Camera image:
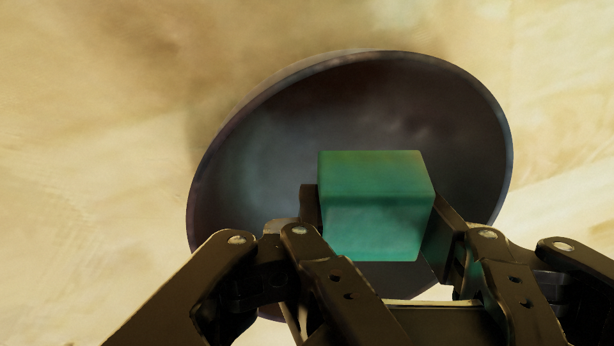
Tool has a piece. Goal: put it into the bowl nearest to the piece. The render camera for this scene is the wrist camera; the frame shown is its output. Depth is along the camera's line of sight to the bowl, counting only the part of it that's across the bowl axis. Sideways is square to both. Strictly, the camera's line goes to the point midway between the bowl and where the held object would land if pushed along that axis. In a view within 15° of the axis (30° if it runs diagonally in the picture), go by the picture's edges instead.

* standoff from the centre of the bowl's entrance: 18.6 mm
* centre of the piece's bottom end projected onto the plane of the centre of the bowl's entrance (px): [349, 161]
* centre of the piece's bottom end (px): [363, 184]
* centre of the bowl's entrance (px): [357, 218]
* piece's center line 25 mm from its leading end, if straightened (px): [386, 222]

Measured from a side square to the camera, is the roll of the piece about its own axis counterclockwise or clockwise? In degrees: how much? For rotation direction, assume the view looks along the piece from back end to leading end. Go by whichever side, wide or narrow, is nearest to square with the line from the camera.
clockwise, 14°
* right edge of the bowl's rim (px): [507, 140]

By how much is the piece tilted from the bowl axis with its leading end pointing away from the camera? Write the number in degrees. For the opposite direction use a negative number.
0
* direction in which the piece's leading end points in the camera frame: [0.01, -0.67, 0.75]

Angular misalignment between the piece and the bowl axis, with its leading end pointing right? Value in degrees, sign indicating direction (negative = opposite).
13

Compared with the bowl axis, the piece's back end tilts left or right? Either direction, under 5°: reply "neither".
left
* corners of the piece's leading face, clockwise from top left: [317, 148], [420, 148], [403, 215], [314, 215]

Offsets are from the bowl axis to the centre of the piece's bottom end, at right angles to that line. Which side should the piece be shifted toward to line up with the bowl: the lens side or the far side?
the far side

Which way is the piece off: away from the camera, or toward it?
toward

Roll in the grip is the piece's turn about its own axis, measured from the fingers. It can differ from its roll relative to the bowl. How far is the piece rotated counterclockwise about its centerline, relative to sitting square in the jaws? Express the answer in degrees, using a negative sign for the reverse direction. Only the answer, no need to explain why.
2
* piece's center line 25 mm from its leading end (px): [372, 229]
